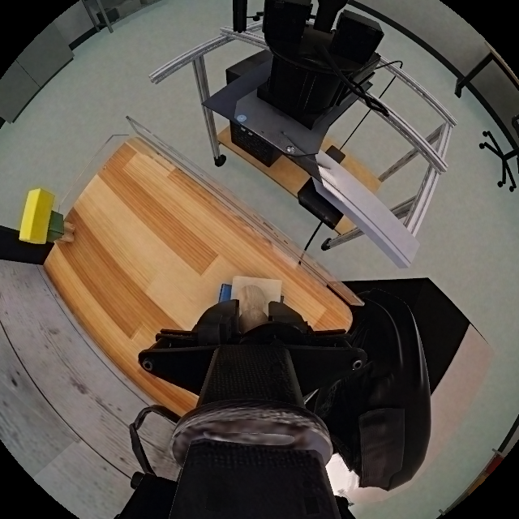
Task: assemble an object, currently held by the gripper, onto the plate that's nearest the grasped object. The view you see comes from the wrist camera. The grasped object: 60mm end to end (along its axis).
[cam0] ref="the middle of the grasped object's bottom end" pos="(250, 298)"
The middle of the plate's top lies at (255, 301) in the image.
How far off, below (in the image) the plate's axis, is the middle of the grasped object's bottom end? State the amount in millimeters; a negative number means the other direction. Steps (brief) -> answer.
Leading end at (250, 298), plate at (255, 301)
Gap along the axis ≈ 12.7 mm
Pushed straight on, it lands at (250, 297)
Its miss has a component of 4.2 px up in the image
Scale that way ≈ 1.1 px/mm
Offset = 4.2 / 1.1 = 3.8 mm
So: -3.8

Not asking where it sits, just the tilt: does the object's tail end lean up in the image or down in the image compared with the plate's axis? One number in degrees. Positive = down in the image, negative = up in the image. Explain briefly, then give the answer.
Leading end at (250, 298)
50 mm back along its center line: (253, 324)
If it were straight, that would be at (252, 304)
The difference has a component of 20.4 px down in the image
At about 1.58 px/mm, that's 20.4 / 1.58 = 12.9 mm
Its tail end leans asin(12.9 / 50) = 15° that way, so its leading end points up in the image
So: 15

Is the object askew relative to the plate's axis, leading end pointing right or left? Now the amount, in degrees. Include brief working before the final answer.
Leading end at (250, 298)
50 mm back along its center line: (253, 324)
If it were straight, that would be at (252, 304)
The difference has a component of 1.2 px right
At about 1.61 px/mm, that's 1.2 / 1.61 = 0.7 mm
Its tail end leans asin(0.7 / 50) = 1° that way, so its leading end points left
So: Left, 1 degree
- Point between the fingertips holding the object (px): (253, 314)
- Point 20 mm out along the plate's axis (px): (256, 303)
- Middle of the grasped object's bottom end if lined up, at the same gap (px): (256, 302)
